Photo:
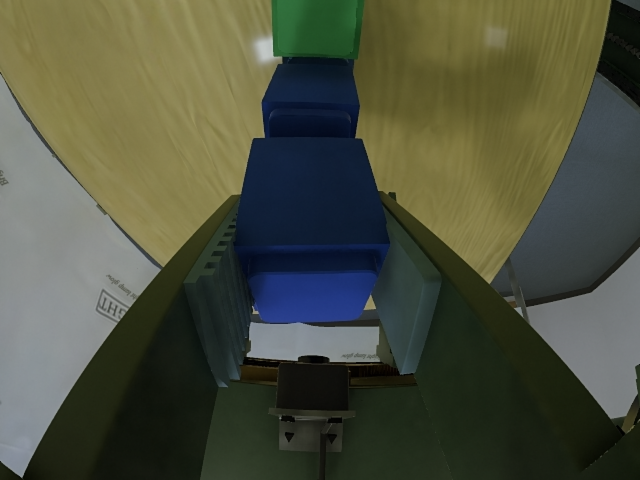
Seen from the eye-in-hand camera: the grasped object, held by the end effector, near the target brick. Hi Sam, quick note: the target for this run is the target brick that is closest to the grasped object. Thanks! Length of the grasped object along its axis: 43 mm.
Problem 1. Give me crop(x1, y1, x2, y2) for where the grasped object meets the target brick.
crop(150, 90, 470, 410)
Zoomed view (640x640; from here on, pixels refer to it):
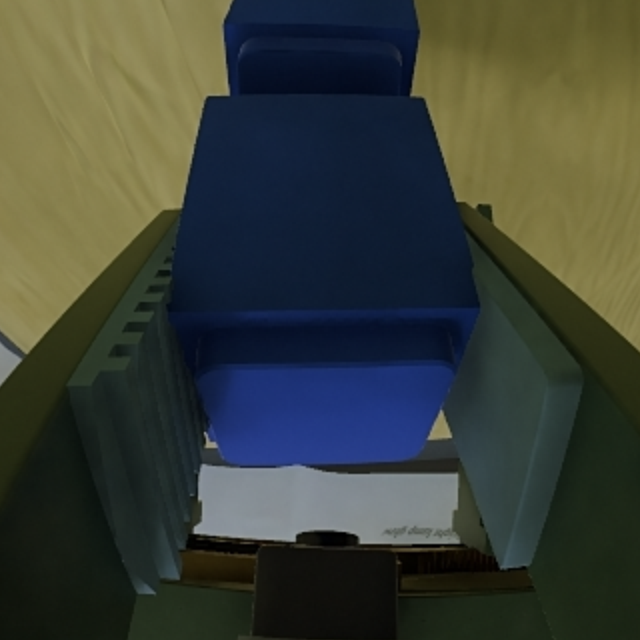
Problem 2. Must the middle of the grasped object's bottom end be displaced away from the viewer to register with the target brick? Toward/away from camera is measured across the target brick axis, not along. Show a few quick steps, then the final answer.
Leading end at (313, 176), target brick at (317, 118)
Gap along the axis ≈ 10.6 mm
Pushed straight on, it lands at (316, 136)
Its miss has a component of 17.9 px away from the viewer
Scale that way ≈ 4.53 px/mm
Offset = 17.9 / 4.53 = 4.0 mm
Answer: No
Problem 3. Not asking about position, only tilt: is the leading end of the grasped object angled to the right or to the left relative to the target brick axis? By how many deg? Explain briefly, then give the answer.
Leading end at (313, 176)
30 mm back along its center line: (319, 330)
If it were straight, that would be at (301, 334)
The difference has a component of 17.9 px to the right
At about 7.78 px/mm, that's 17.9 / 7.78 = 2.3 mm
Its tail end leans asin(2.3 / 30) = 4° that way, so its leading end points to the left
Answer: Left, 4°
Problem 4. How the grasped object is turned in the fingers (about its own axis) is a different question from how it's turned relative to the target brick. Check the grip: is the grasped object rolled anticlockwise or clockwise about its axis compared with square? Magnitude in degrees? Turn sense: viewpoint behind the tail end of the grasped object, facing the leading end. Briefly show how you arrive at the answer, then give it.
Across its leading end, its midline runs from (215, 178) to (410, 177)
Square in the fingers, that would run from (215, 180) to (410, 175)
So it's rolled about 1° clockwise
Answer: Clockwise, 1°
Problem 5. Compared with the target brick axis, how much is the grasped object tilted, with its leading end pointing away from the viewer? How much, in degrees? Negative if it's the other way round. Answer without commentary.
2
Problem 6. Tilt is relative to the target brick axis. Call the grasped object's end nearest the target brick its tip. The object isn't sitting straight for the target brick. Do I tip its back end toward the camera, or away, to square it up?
Away
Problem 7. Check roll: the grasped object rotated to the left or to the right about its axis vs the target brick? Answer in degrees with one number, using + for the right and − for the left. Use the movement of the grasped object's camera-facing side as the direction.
1
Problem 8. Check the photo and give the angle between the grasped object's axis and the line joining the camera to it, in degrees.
40°
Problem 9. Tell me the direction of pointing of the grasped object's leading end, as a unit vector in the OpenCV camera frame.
[-0.06, -0.79, 0.60]
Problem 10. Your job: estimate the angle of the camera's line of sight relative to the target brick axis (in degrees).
36°
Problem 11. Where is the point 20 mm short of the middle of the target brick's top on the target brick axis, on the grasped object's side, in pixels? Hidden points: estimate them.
(310, 199)
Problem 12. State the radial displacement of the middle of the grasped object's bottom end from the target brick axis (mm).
4.0 mm
